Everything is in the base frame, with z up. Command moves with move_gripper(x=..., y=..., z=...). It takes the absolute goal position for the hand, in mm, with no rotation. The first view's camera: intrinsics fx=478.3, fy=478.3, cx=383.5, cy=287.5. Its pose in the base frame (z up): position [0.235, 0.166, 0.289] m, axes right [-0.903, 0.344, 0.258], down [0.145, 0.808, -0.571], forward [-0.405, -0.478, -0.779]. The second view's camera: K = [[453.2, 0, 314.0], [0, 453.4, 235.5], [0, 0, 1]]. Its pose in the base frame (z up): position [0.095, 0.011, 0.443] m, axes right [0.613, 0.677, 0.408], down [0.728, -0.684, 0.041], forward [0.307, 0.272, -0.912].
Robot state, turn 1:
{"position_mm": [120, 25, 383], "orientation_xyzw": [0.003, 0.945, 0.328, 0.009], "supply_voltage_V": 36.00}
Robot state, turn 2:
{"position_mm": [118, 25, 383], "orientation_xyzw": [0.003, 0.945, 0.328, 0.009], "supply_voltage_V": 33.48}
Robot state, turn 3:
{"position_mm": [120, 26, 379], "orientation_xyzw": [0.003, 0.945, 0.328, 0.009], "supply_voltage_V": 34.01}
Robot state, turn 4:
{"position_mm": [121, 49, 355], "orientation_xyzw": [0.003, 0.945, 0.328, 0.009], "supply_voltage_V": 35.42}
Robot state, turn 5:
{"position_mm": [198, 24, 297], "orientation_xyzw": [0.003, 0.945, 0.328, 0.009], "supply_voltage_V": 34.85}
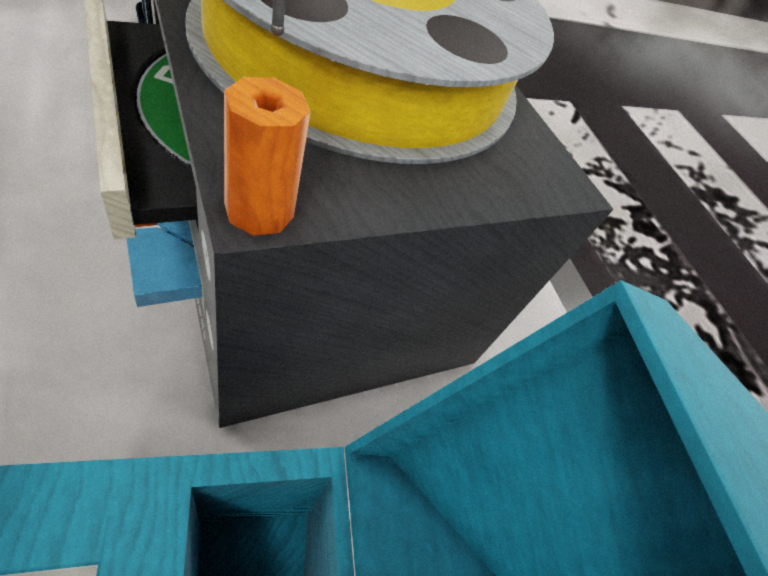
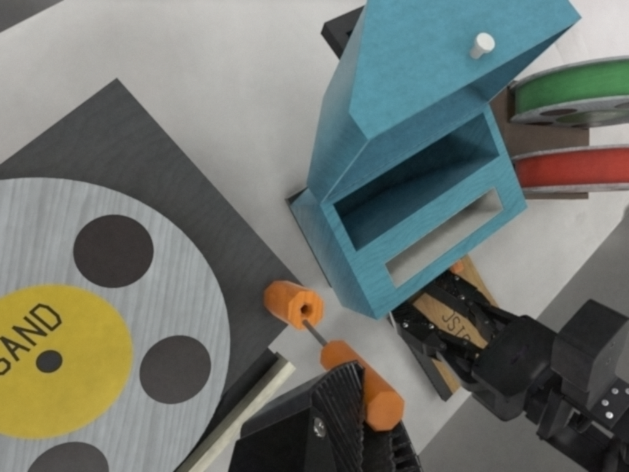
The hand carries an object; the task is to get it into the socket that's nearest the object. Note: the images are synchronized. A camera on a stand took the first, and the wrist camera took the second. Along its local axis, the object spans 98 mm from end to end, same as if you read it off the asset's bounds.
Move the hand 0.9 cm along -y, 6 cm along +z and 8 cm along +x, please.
move_gripper(x=278, y=15, z=357)
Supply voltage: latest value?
34.85 V
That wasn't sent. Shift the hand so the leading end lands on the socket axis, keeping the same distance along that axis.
move_gripper(x=201, y=31, z=297)
